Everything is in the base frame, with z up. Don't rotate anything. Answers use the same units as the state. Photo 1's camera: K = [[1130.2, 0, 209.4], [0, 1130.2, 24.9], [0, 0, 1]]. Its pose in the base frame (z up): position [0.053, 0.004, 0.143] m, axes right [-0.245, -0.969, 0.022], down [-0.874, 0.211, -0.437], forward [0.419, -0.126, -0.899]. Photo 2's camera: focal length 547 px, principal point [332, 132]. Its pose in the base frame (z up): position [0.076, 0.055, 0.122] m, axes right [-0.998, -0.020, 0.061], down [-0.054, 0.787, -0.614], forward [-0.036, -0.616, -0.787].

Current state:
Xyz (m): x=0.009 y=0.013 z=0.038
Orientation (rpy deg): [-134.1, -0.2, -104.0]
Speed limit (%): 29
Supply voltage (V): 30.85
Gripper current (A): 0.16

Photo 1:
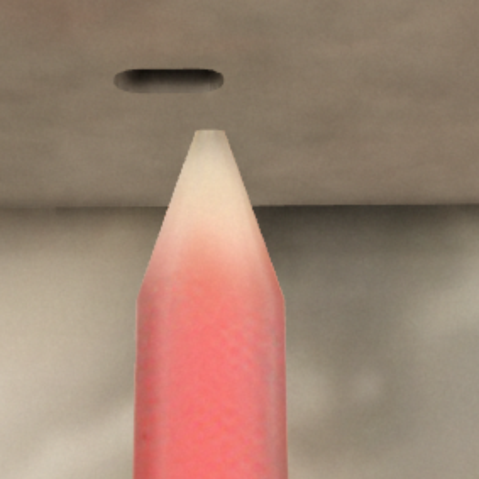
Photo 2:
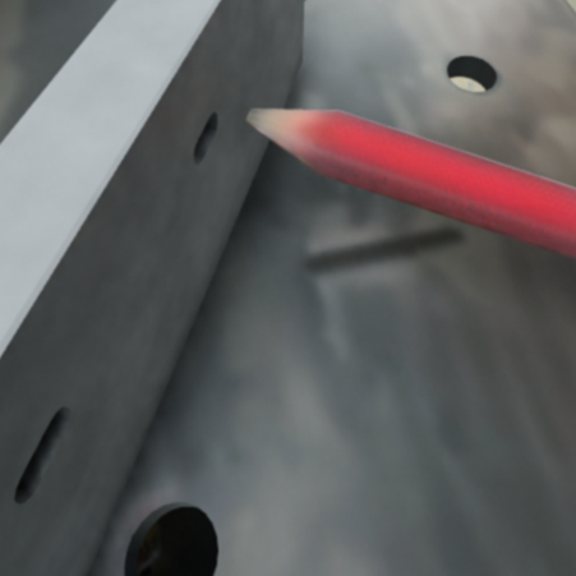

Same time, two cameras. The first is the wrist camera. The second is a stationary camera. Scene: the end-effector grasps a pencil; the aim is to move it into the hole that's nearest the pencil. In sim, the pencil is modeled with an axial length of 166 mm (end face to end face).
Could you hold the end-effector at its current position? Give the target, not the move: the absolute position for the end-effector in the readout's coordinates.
x=0.009 y=0.013 z=0.038
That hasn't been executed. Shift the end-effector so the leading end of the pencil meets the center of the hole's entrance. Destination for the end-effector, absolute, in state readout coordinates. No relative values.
x=0.017 y=0.015 z=0.033
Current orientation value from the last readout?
[-134.1, -0.2, -104.0]
